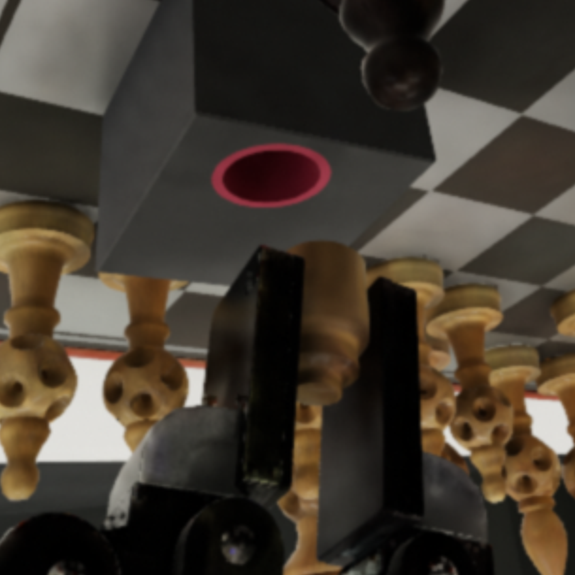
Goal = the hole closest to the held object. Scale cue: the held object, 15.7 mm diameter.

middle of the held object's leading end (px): [322, 263]

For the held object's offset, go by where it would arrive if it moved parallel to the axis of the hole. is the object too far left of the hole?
no

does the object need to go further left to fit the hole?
yes
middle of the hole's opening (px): [271, 177]
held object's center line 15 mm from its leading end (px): [318, 344]
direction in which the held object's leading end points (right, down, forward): [-0.01, -0.73, 0.68]

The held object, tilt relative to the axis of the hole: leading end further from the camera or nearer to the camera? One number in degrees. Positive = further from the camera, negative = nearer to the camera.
+8.3

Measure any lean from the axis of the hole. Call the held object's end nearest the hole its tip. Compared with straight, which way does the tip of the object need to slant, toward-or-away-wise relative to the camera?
Toward the camera

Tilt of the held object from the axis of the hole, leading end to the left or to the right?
right
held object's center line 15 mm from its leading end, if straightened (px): [331, 350]
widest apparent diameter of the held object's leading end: 87 px
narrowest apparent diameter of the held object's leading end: 50 px
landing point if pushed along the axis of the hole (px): [312, 174]
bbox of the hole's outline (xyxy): [222, 150, 320, 202]
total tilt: 11.2 degrees
